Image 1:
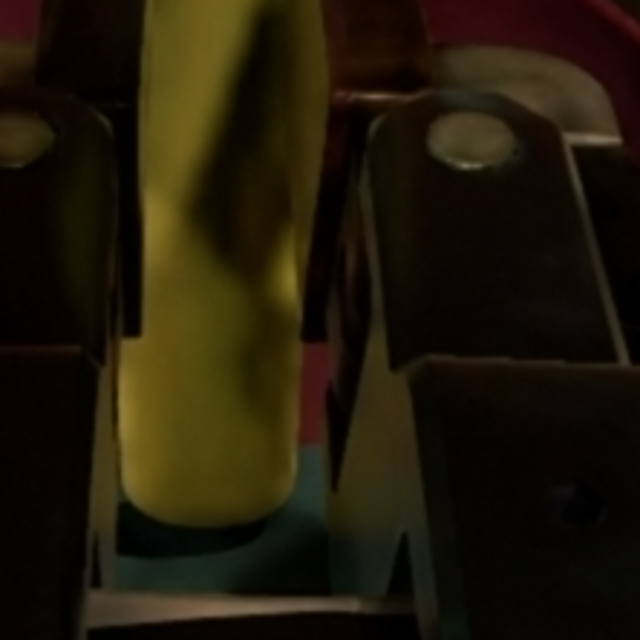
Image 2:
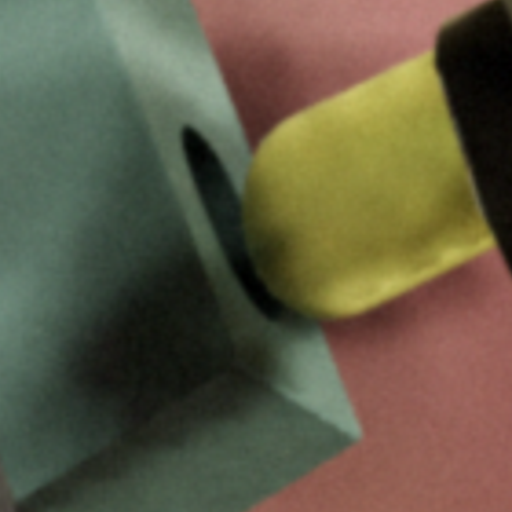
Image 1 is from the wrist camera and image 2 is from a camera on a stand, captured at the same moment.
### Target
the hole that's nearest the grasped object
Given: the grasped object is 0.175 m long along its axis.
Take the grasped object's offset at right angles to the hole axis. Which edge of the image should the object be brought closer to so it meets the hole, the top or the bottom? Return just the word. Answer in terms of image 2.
top
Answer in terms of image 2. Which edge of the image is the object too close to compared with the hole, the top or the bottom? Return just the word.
bottom
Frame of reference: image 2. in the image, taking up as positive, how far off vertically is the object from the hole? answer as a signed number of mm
-3.0 mm
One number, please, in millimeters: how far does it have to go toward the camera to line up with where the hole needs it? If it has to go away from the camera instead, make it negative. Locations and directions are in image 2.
-1.9 mm
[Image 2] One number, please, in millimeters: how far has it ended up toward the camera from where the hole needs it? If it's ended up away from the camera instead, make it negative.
+1.9 mm
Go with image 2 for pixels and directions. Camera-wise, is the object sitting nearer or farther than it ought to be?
nearer
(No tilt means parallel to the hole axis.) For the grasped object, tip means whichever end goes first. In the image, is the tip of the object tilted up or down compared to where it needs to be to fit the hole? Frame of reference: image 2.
up
